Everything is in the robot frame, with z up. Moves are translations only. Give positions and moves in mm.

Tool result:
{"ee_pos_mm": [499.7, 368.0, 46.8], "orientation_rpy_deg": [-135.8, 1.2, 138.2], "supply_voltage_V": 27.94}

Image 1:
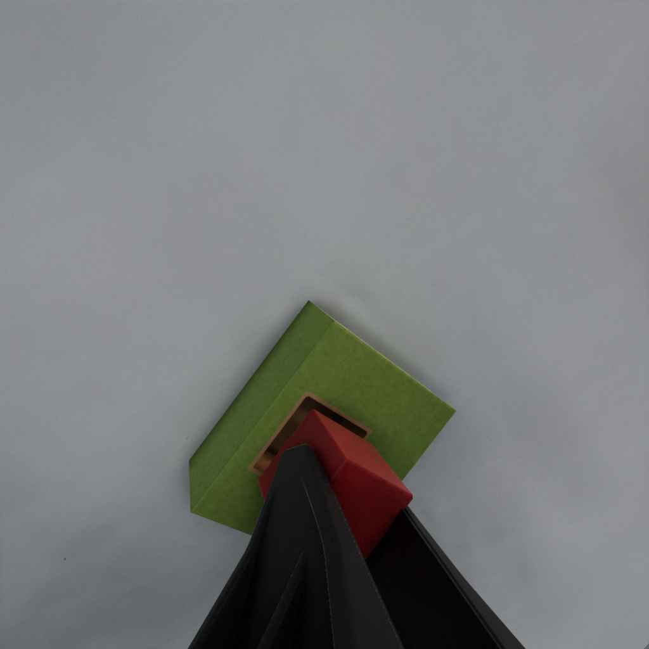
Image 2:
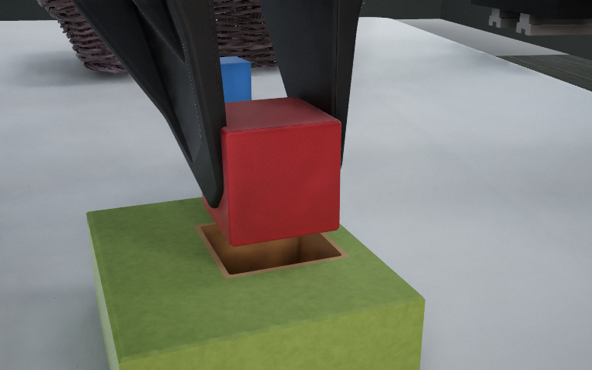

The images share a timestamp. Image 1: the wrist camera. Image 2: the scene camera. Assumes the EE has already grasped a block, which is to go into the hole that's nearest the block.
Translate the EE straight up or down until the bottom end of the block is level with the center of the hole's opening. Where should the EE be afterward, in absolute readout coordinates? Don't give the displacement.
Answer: [499.7, 368.0, 40.4]
